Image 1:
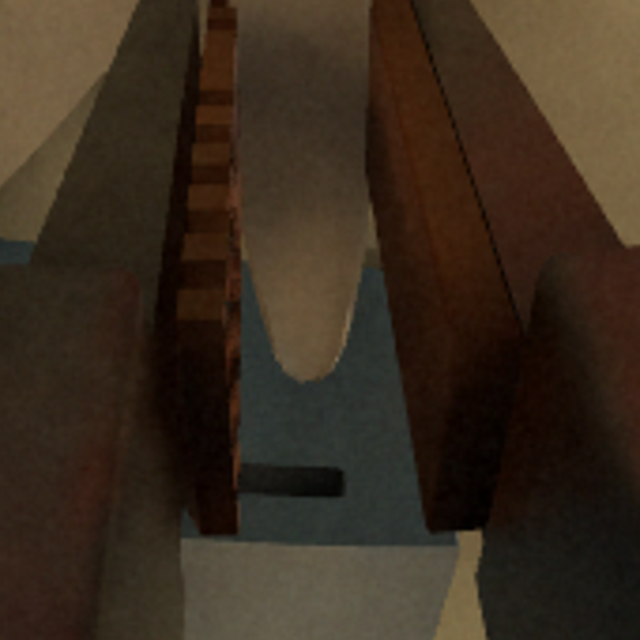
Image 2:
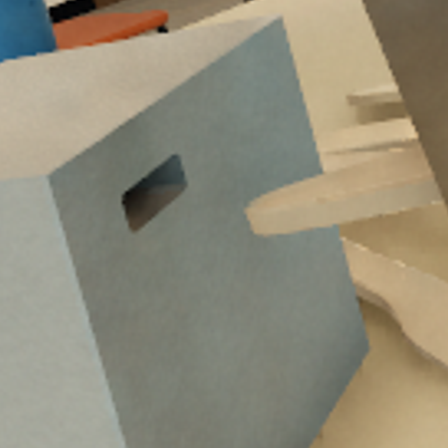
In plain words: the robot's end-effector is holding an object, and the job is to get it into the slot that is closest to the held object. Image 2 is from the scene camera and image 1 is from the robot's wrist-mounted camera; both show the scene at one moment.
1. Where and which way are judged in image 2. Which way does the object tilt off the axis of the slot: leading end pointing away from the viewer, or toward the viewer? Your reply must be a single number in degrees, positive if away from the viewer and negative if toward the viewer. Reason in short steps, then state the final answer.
If it were straight, the object would be seen about 61° from end-on
It's seen about 66° from end-on
Its tail end leans 66 - 61 = 5° away from the viewer, so its leading end points toward the viewer
Answer: -5
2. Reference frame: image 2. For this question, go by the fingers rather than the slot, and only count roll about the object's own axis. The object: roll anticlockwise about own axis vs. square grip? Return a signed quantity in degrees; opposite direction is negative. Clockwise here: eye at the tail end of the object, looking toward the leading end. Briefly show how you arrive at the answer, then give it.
Across its leading end, its midline runs from (245, 205) to (255, 230)
Square in the fingers, that would run from (245, 205) to (255, 230)
So it's rolled about 0°
Answer: 0
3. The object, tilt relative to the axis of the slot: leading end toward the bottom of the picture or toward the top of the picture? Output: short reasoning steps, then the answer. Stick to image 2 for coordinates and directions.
Leading end at (250, 218)
10 mm back along its center line: (341, 194)
If it were straight, that would be at (341, 210)
The difference has a component of 15.7 px toward the top of the picture
At about 10.61 px/mm, that's 15.7 / 10.61 = 1.5 mm
Its tail end leans asin(1.5 / 10) = 9° that way, so its leading end points toward the bottom of the picture
Answer: Down
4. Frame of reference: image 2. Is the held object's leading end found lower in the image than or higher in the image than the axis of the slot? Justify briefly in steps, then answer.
Leading end at (250, 218), slot at (155, 191)
Gap along the axis ≈ 11.4 mm
Pushed straight in, it lands at (155, 225)
Its miss has a component of 34.0 px toward the bottom of the picture
Scale that way ≈ 9.72 px/mm
Offset = 34.0 / 9.72 = 3.5 mm
Answer: Lower
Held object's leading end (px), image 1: (308, 373)
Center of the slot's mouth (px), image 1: (281, 480)
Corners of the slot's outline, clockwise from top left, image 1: (217, 461), (343, 467), (346, 498), (215, 492)
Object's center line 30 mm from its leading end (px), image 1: (301, 96)
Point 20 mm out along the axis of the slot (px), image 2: (326, 175)
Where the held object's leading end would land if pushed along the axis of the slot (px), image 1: (297, 459)
